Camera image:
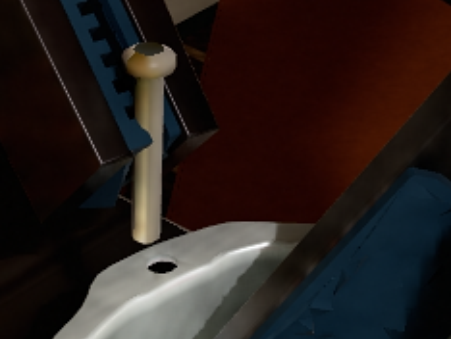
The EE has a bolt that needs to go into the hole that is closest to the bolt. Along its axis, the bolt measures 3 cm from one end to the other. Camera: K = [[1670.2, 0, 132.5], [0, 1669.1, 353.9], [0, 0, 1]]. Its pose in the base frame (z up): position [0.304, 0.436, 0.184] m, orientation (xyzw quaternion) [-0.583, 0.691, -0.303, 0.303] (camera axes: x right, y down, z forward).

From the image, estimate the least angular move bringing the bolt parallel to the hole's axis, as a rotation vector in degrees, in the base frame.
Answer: [-5, -3, 0]
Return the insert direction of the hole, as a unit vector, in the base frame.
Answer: [0.00, 0.00, -1.00]
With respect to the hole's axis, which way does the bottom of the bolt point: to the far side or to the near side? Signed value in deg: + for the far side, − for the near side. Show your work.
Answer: If it were straight, the bolt would be seen about 55° from end-on
It's seen about 58° from end-on
Its back end leans 58 - 55 = 3° to the far side, so its bottom points to the near side
=> -3
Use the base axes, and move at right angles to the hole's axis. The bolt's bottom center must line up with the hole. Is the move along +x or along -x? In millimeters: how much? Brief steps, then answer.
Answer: Move right ≈ 2.1 mm, along [-0.11, -0.99, 0.00]
Move to the far side ≈ -2.6 mm, along [0.99, -0.11, 0.00]
x: 2.1 × -0.11 + -2.6 × 0.99 = -2.8 mm
=> -x, 2.8 mm
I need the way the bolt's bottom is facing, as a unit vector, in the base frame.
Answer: [-0.05, 0.08, -1.00]
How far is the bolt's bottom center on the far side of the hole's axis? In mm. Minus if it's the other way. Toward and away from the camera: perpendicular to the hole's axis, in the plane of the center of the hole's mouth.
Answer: 2.6
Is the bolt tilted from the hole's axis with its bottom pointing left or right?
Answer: left
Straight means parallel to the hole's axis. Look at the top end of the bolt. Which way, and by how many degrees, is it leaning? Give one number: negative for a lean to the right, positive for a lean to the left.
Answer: -4°
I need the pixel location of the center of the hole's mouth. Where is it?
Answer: (162, 264)
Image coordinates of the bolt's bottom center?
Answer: (145, 238)
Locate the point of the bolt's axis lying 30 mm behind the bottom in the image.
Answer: (149, 49)
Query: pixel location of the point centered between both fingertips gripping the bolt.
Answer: (125, 171)
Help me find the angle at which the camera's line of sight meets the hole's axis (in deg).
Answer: 54°
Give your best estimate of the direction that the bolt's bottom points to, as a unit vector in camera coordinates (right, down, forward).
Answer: [-0.01, 0.81, 0.59]
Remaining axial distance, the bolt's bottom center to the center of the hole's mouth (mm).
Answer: 2.9 mm
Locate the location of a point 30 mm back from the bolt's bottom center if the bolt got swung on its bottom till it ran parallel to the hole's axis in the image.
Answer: (132, 56)
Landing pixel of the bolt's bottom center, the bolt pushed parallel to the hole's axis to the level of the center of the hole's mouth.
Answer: (146, 254)
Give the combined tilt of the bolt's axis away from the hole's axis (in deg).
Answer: 5°
